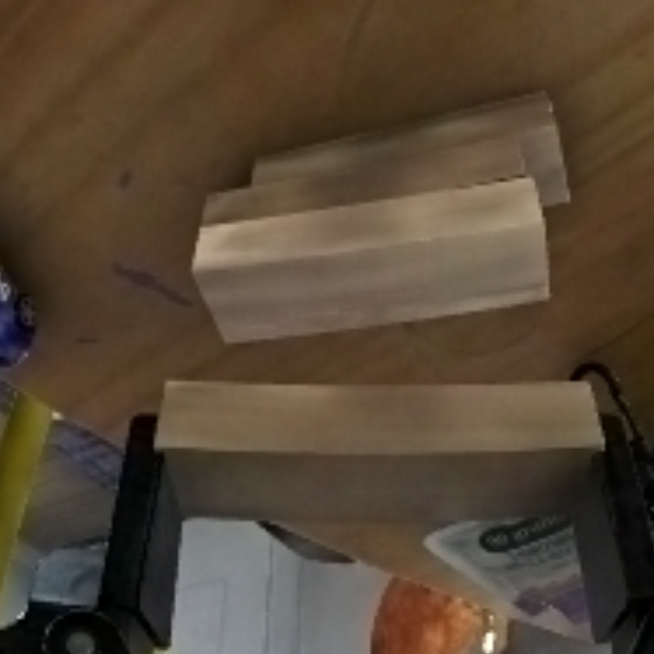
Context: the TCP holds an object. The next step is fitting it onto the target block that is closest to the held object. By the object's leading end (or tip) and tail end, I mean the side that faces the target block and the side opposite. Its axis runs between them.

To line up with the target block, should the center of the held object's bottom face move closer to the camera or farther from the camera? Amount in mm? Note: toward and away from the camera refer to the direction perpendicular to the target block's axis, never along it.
0 mm
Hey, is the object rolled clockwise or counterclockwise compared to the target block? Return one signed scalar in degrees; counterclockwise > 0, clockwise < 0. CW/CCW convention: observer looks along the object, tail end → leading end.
-12
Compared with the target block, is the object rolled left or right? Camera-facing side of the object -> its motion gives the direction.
right
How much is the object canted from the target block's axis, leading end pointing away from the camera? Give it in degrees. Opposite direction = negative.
2
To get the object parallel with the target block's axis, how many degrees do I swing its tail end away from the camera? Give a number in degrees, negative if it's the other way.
2
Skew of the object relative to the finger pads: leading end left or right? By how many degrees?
0 deg
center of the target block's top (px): (373, 289)
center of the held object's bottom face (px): (377, 425)
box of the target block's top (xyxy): [188, 218, 551, 345]
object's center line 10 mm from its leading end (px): (378, 470)
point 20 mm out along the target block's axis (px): (375, 361)
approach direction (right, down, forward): [-0.04, -0.57, 0.82]
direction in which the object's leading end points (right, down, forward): [-0.04, -0.55, 0.83]
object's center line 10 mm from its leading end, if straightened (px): (379, 470)
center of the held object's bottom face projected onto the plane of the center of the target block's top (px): (374, 288)
